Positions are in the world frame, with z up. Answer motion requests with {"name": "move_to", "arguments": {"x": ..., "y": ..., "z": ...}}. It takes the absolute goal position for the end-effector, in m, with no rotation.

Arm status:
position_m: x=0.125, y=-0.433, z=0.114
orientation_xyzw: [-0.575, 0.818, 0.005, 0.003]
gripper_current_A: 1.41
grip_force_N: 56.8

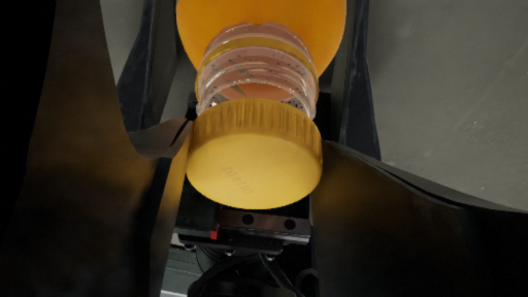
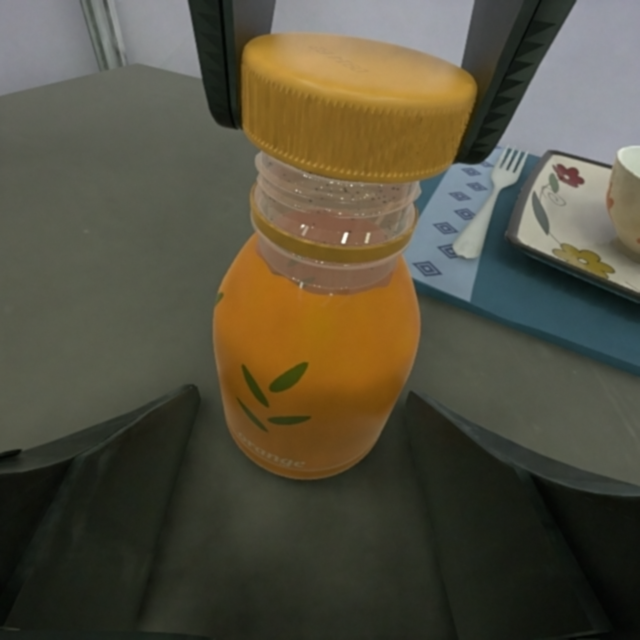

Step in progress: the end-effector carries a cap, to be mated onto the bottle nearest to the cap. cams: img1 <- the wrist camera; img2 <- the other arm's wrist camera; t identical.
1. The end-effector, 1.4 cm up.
{"name": "move_to", "arguments": {"x": 0.125, "y": -0.433, "z": 0.128}}

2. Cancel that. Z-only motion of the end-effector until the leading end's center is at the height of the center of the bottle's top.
{"name": "move_to", "arguments": {"x": 0.125, "y": -0.433, "z": 0.109}}
